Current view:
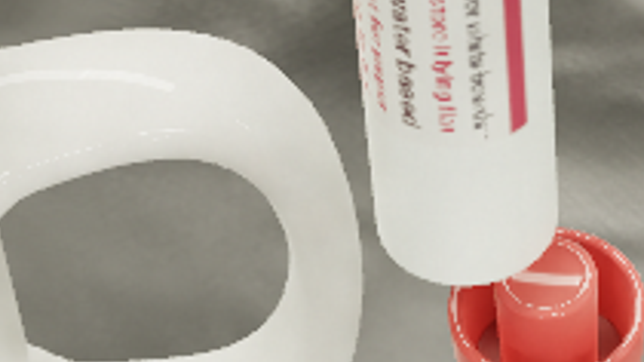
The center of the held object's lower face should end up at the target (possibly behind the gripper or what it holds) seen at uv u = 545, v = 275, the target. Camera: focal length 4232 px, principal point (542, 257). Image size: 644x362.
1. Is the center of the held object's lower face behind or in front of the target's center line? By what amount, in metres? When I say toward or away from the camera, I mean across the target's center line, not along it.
0.0057 m behind
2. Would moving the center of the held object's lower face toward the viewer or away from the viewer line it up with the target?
Toward
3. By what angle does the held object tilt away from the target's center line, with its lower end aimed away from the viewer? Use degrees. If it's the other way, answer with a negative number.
-5
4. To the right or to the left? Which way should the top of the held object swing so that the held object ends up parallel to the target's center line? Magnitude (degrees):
0 deg
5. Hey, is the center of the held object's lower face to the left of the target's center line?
Yes
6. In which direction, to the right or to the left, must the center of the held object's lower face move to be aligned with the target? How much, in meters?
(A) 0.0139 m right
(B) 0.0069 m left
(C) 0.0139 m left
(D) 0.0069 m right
D
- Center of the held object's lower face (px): (467, 222)
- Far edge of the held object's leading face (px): (464, 156)
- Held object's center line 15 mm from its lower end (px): (459, 110)
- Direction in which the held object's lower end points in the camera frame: [0.04, 0.67, 0.74]
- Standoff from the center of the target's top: 0.0013 m
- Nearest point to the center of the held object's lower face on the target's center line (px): (545, 266)
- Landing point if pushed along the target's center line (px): (468, 230)
